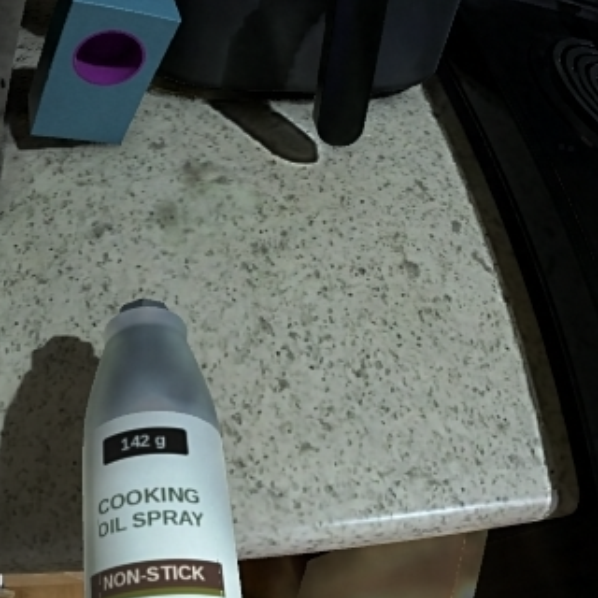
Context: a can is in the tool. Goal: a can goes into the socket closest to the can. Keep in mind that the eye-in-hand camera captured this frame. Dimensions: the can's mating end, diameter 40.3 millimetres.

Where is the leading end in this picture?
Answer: (144,317)
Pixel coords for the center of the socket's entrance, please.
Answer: (109,58)
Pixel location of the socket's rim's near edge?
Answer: (104,33)
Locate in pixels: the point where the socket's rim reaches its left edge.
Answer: (75,64)
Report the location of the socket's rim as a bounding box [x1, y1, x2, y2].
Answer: [75, 32, 142, 83]
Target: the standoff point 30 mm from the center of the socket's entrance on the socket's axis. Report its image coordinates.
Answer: (114,88)
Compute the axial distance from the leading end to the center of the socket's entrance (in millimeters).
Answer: 186.1 mm
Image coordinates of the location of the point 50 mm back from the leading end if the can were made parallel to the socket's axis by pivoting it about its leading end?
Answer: (162,425)
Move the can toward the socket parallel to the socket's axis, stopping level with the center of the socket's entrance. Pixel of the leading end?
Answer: (101,57)
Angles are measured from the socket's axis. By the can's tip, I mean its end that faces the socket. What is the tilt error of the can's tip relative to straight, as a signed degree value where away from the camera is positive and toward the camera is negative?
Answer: +15°
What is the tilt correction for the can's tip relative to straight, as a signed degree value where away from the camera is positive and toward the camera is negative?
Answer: -15°
